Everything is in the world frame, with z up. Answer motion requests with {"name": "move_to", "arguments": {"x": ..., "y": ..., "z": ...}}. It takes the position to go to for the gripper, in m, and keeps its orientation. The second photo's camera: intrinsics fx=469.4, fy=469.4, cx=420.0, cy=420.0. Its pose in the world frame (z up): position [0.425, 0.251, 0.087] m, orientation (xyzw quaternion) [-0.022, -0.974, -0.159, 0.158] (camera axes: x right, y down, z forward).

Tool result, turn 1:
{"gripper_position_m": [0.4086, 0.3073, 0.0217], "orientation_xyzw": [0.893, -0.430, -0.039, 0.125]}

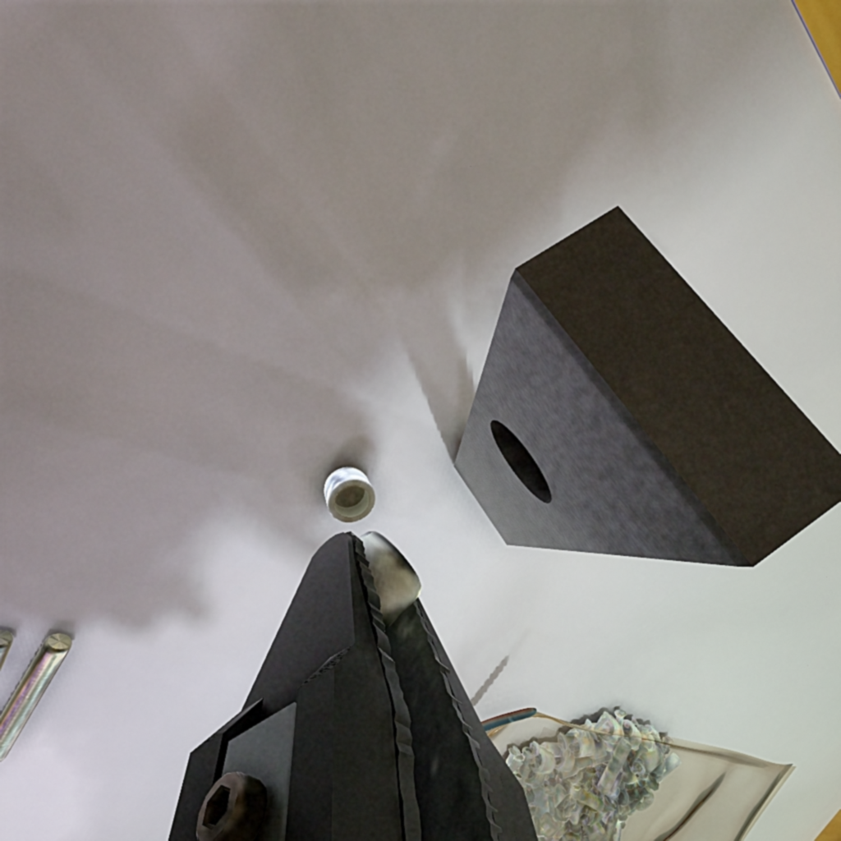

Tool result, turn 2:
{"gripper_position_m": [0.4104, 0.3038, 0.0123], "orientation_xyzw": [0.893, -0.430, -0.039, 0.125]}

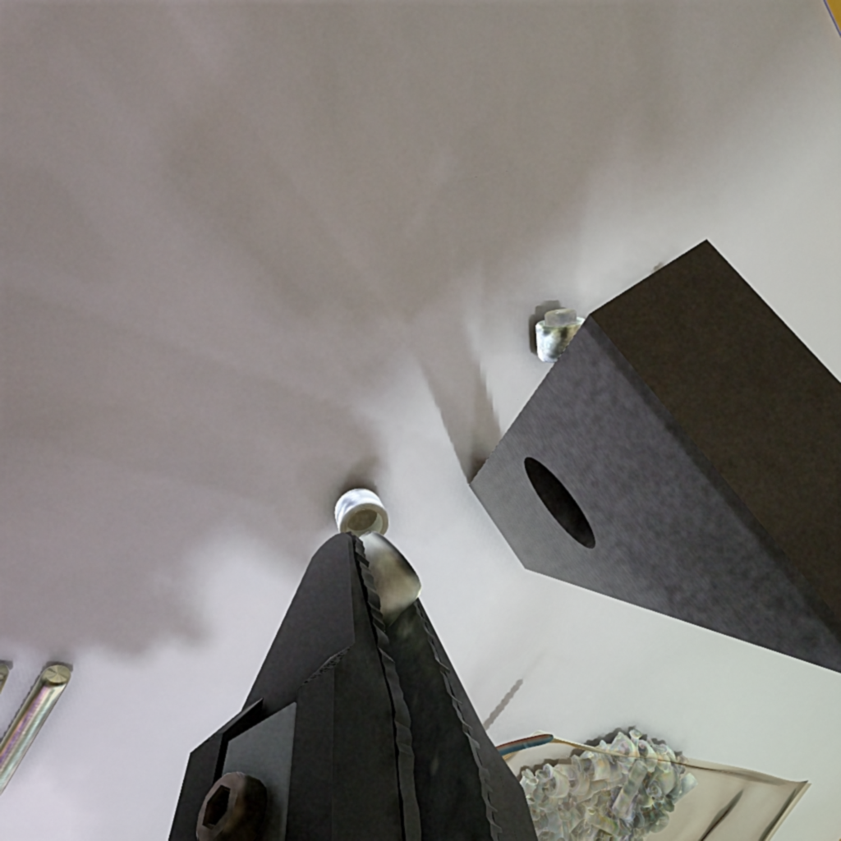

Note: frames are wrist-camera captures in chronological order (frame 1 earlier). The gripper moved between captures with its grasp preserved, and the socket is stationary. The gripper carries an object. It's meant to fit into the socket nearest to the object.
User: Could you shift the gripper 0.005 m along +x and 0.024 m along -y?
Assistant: {"name": "move_to", "arguments": {"x": 0.4154, "y": 0.2798, "z": 0.0123}}
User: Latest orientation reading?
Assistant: [0.893, -0.430, -0.039, 0.125]
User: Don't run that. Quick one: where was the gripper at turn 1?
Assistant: [0.4086, 0.3073, 0.0217]
